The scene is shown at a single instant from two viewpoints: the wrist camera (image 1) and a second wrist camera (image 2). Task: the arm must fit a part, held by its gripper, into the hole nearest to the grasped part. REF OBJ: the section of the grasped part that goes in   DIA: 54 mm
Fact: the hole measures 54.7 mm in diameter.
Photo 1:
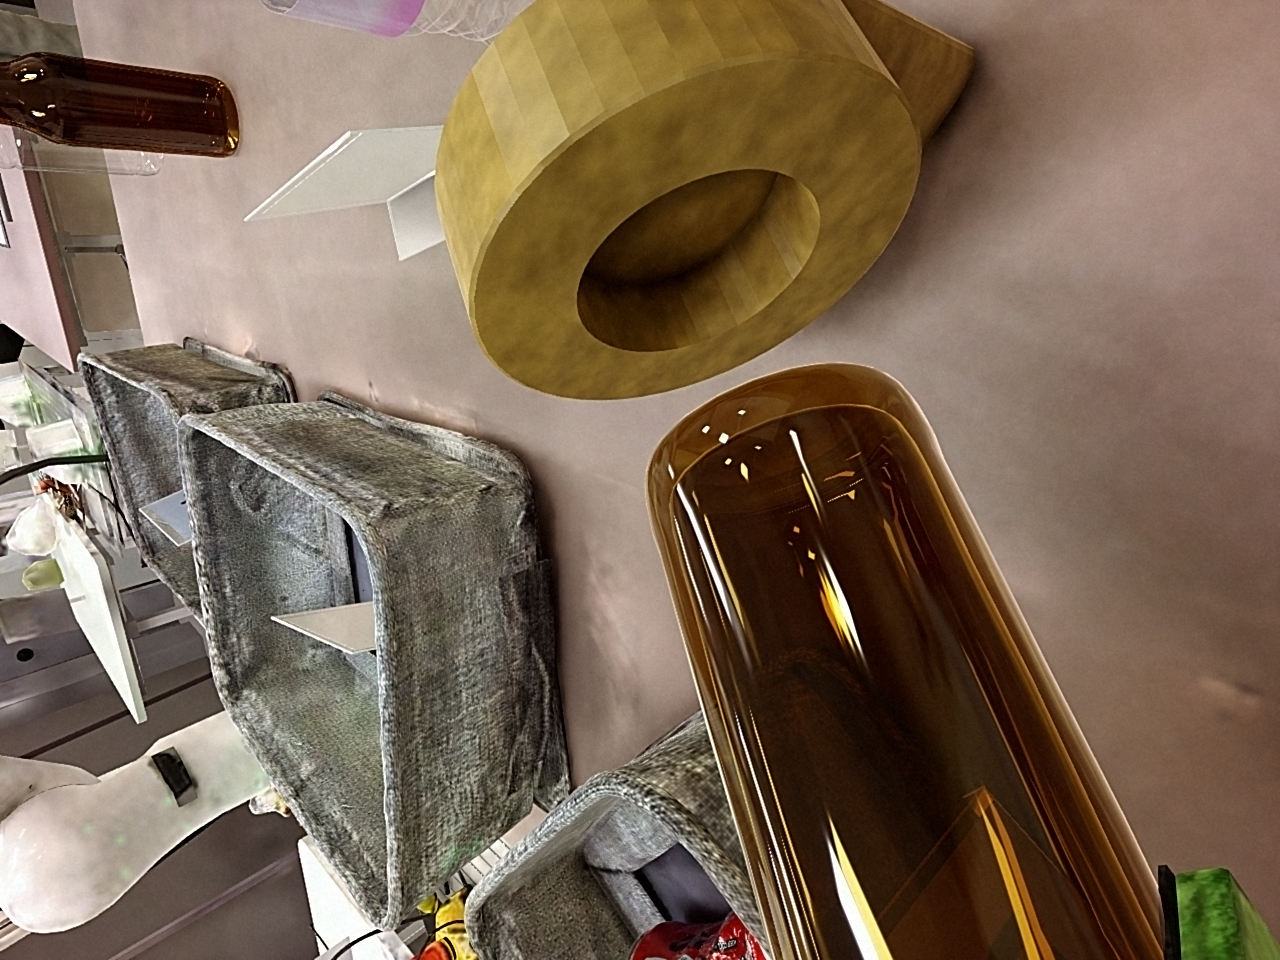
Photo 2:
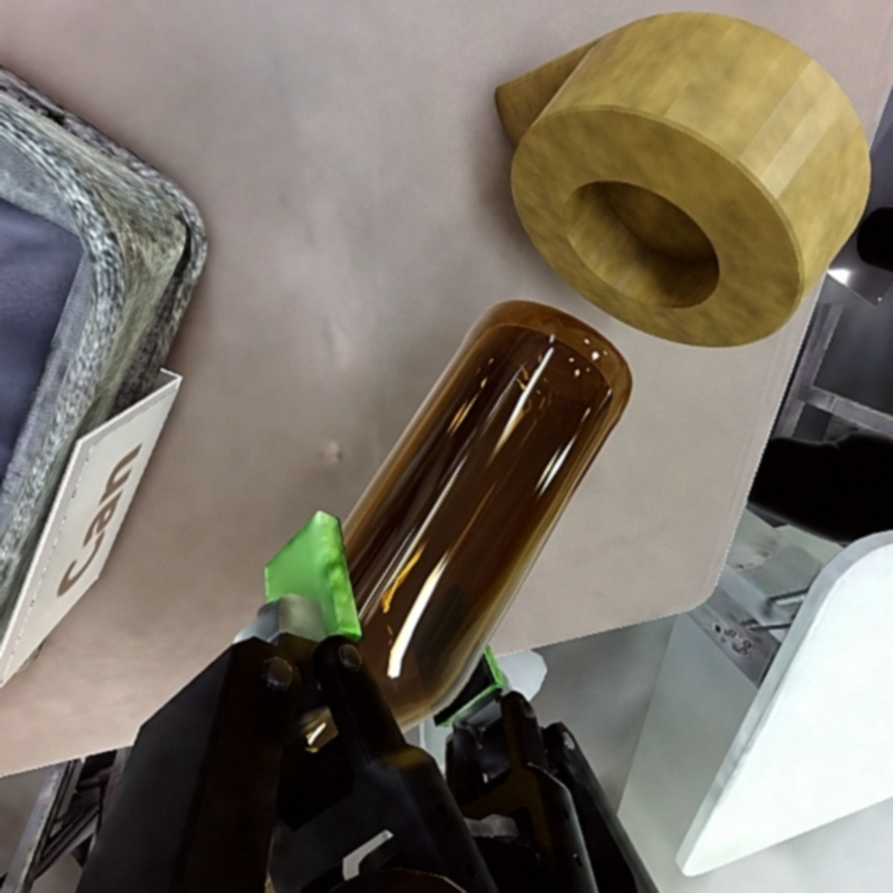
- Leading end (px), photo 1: (768, 435)
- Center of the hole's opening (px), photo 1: (699, 274)
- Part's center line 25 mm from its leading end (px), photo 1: (813, 553)
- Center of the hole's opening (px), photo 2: (634, 250)
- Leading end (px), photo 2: (561, 347)
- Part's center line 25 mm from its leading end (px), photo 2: (520, 412)
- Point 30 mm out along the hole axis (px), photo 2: (580, 324)
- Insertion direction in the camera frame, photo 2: [0.60, -0.80, 0.04]
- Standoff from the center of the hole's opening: 40 mm
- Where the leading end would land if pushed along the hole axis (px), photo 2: (634, 248)
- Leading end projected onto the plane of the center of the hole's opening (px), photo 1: (696, 276)
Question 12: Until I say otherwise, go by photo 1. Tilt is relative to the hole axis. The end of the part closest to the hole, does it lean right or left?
It leans right.
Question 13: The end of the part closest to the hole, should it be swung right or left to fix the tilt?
It should be swung left.
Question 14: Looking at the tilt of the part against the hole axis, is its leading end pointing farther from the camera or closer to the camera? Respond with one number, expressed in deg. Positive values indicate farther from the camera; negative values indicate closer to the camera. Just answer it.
5.9
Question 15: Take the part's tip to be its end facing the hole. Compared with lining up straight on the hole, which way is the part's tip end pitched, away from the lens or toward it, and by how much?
Away from the lens, 5.9°
